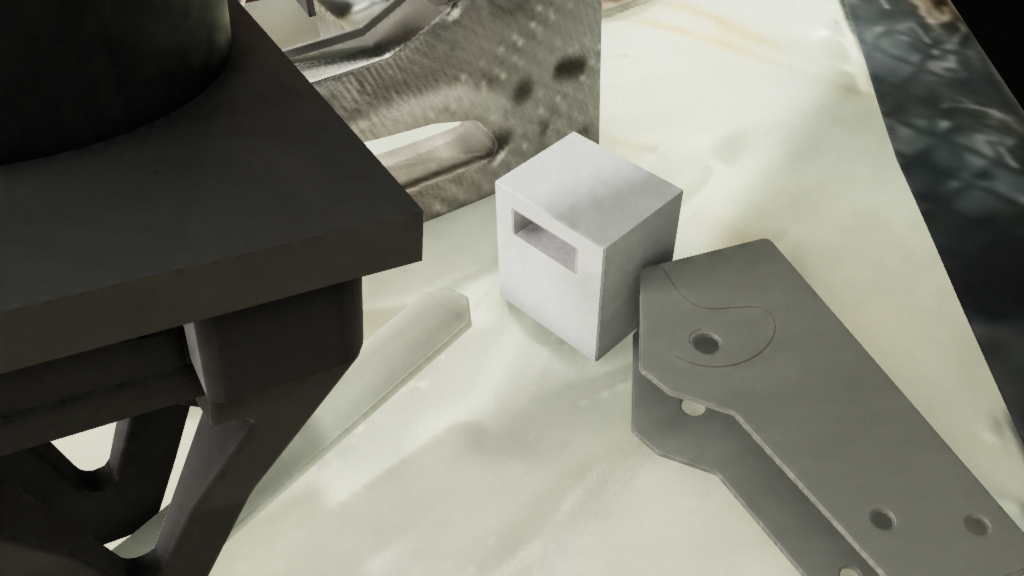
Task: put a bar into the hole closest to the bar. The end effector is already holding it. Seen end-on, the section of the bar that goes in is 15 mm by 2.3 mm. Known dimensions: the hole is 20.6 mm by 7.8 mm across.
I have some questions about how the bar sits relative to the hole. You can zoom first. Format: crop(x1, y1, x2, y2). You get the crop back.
crop(210, 80, 680, 550)
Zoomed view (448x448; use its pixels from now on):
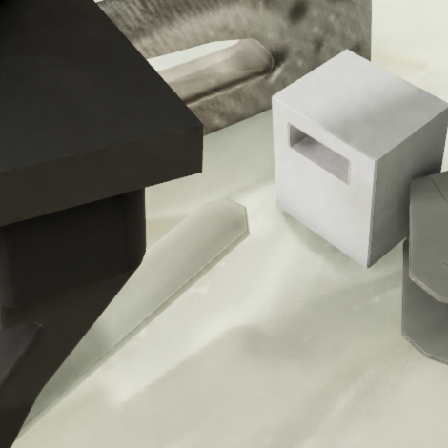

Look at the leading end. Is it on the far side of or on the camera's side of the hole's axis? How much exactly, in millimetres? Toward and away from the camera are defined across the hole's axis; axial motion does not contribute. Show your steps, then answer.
Leading end at [240, 205], hole at [318, 153]
Gap along the axis ≈ 28.1 mm
Pushed straight in, it lands at [322, 147]
Its miss has a component of 6.6 px towards the camera
Scale that way ≈ 2.16 px/mm
Offset = 6.6 / 2.16 = 3.1 mm
So: Camera's side, 3.1 mm

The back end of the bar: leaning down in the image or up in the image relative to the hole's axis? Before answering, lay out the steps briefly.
Leading end at [240, 205]
30 mm back along its center line: [143, 287]
If it were straight, that would be at [139, 276]
The difference has a component of 11.3 px down in the image
At about 4.56 px/mm, that's 11.3 / 4.56 = 2.5 mm
Its back end leans asin(2.5 / 30) = 5° that way, so its leading end points up in the image
So: Down

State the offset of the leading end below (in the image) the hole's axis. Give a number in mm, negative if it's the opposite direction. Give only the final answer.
-0.5

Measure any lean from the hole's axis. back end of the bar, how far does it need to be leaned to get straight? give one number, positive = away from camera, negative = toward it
-7°

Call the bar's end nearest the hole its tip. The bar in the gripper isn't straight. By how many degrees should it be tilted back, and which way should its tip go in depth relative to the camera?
7°, tip away from the camera

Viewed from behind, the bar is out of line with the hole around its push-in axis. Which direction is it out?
Counterclockwise

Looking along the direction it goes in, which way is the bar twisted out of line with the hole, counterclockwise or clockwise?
It's twisted 4° counterclockwise out of line.

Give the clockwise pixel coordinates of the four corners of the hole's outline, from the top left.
[289, 123], [348, 160], [347, 183], [289, 146]

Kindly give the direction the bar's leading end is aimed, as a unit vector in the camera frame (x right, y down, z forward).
[0.70, -0.61, 0.38]

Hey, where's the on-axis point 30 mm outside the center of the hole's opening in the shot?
[231, 214]
